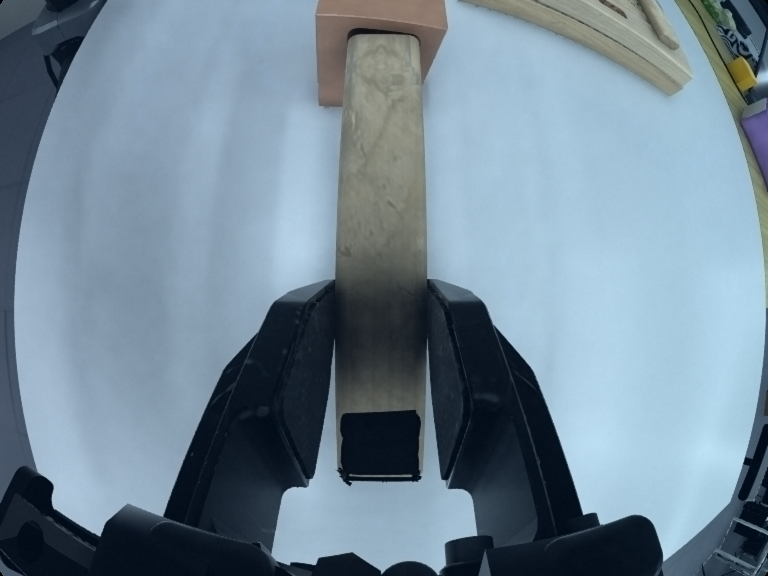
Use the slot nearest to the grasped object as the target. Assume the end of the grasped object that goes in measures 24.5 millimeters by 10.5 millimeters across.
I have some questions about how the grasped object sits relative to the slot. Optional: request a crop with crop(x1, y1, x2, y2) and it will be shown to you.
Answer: crop(220, 0, 530, 310)
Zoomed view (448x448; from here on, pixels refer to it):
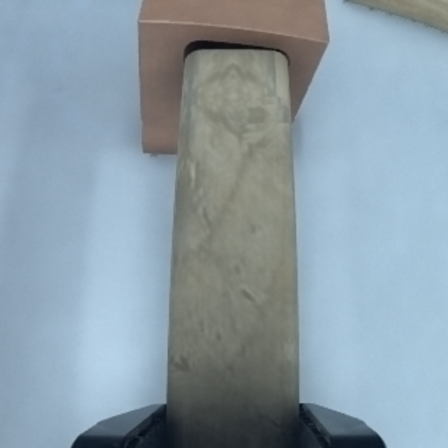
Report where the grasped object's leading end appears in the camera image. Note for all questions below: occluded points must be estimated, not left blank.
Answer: (236, 61)
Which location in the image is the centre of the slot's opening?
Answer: (236, 60)
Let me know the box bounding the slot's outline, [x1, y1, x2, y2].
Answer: [182, 40, 289, 79]
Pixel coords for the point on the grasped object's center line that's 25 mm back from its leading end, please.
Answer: (235, 138)
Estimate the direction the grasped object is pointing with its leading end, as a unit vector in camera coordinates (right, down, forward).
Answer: [0.01, -1.00, 0.05]
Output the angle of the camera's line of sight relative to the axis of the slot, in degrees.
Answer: 44
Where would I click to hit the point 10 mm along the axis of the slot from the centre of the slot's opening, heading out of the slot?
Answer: (235, 87)
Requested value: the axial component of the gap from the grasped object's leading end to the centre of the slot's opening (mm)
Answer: 0.9
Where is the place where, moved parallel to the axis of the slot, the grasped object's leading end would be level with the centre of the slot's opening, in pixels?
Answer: (236, 59)
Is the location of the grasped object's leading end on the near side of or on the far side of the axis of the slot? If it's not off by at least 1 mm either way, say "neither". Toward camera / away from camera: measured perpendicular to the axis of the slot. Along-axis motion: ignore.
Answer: neither
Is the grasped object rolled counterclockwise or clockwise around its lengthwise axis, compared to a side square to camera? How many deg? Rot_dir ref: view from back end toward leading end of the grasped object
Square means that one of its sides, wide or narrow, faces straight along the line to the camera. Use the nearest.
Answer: 0°
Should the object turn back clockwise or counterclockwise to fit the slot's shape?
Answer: clockwise
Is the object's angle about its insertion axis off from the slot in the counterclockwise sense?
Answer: Yes.
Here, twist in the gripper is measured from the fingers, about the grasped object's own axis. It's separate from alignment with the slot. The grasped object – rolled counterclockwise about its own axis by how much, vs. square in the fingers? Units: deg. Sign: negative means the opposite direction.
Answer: -2
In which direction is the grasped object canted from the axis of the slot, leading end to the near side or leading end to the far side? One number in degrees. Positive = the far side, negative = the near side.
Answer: 0
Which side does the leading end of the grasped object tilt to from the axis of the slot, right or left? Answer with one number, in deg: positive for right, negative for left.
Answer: -1
